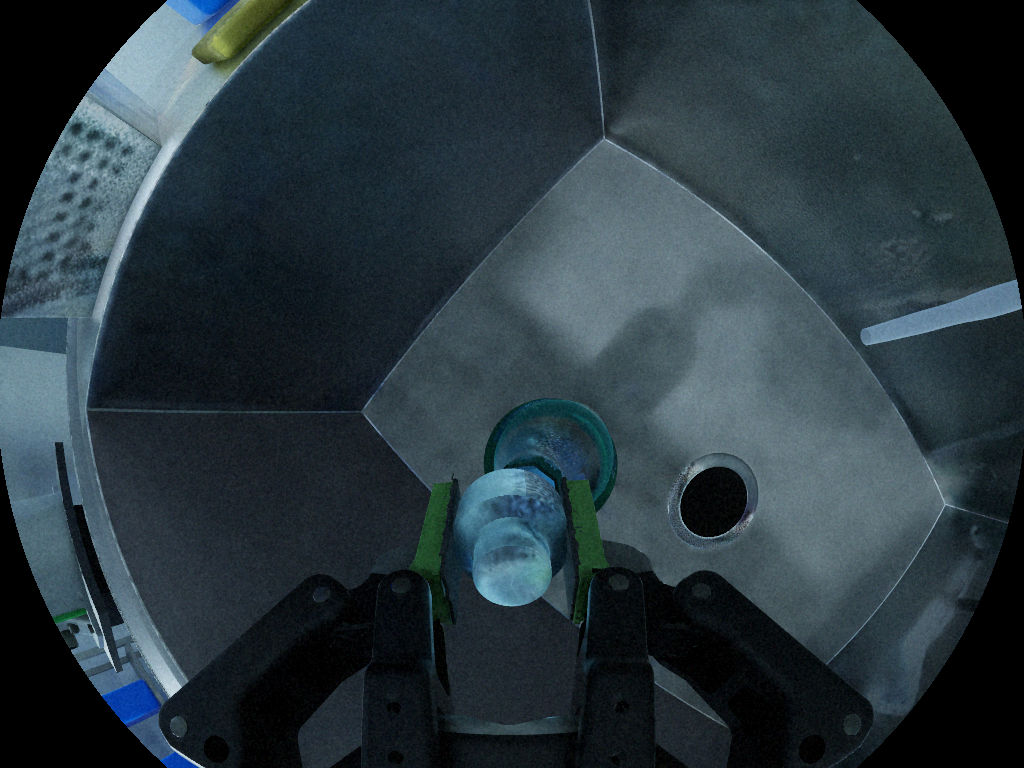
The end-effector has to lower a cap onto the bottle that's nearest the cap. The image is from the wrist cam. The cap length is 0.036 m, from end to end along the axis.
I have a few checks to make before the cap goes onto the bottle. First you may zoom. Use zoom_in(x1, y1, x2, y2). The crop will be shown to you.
zoom_in(390, 420, 610, 640)
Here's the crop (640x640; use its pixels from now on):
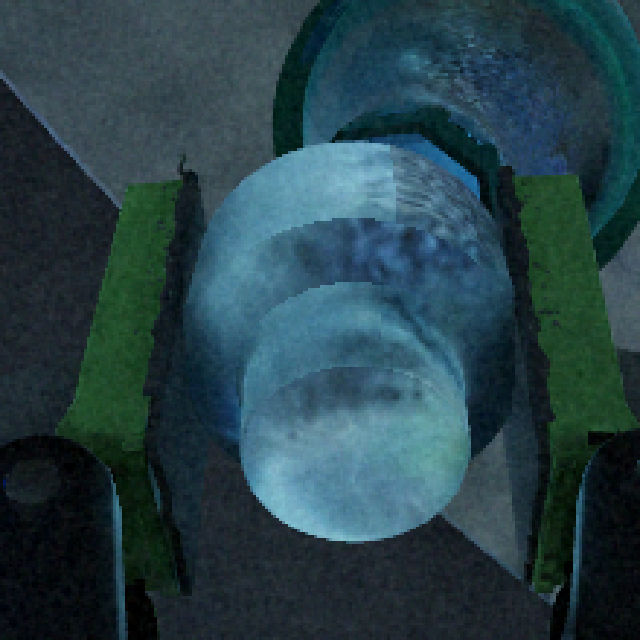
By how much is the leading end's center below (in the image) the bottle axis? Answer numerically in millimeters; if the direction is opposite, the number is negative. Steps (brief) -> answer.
Leading end at [351, 281], bottle at [393, 223]
Gap along the axis ≈ 24.5 mm
Pushed straight on, it lands at [394, 227]
Its miss has a component of 3.4 px toward the bottom of the picture
Scale that way ≈ 7.05 px/mm
Offset = 3.4 / 7.05 = 0.5 mm
=> 0.5
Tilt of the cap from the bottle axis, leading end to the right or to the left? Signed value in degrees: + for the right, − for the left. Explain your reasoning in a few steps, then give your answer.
Leading end at [351, 281]
30 mm back along its center line: [354, 426]
If it were straight, that would be at [269, 381]
The difference has a component of 81.5 px to the right
At about 11.31 px/mm, that's 81.5 / 11.31 = 7.2 mm
Its tail end leans asin(7.2 / 30) = 14° that way, so its leading end points to the left
=> -14
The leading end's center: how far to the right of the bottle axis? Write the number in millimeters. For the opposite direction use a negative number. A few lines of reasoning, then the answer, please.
Leading end at [351, 281], bottle at [393, 223]
Gap along the axis ≈ 24.5 mm
Pushed straight on, it lands at [394, 227]
Its miss has a component of 1.3 px to the right
Scale that way ≈ 7.28 px/mm
Offset = 1.3 / 7.28 = 0.2 mm
=> 0.2
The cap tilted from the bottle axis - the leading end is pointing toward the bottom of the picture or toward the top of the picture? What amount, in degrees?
8 degrees up
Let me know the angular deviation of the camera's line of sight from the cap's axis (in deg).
26
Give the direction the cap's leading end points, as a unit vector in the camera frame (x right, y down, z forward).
[-0.01, -0.08, 1.00]
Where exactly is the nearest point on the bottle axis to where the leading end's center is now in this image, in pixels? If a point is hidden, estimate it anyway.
[350, 276]
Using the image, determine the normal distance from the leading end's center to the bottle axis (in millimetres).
0.5
